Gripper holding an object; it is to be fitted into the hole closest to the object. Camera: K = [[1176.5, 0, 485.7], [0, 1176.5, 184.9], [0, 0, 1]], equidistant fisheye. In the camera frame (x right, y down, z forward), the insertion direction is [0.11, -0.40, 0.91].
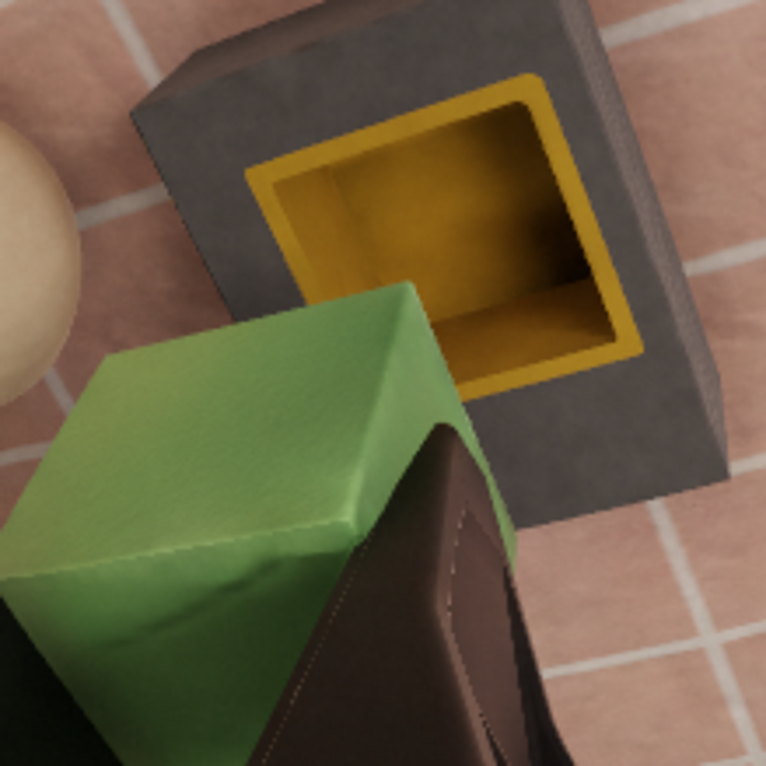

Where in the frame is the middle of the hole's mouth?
x=445, y=263

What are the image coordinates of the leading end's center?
x=315, y=451

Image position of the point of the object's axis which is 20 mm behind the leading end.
x=280, y=588

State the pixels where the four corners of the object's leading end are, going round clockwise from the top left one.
x=102, y=353, x=412, y=276, x=519, y=537, x=239, y=587

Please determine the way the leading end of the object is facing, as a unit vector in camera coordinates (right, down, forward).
[0.04, -0.45, 0.89]

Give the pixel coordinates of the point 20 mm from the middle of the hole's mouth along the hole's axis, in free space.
x=420, y=344

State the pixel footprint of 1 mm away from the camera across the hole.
6.8

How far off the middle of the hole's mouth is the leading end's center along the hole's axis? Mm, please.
38.1 mm

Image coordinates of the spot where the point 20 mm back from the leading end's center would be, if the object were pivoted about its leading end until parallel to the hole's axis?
x=264, y=580

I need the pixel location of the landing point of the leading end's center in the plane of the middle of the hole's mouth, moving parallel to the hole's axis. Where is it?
x=383, y=278

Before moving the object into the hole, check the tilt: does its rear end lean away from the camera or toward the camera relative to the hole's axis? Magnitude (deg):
1° away

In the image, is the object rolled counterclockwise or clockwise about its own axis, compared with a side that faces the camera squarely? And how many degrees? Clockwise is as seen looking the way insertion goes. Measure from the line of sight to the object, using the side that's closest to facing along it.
34° counterclockwise

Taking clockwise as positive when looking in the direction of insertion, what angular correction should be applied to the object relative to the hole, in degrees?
-4°

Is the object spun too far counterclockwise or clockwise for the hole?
Clockwise

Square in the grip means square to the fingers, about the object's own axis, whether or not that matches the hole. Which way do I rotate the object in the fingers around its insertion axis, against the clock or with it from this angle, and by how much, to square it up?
With the clock, 2°

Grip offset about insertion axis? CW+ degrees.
-2°

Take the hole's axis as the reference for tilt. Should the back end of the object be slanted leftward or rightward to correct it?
It should be slanted leftward.

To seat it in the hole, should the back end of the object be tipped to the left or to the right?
left

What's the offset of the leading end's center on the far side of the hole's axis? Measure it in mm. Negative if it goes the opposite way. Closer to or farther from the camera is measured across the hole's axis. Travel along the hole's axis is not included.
5.3

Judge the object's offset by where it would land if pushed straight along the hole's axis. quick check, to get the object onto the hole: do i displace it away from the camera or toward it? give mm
toward the camera, 5.3 mm
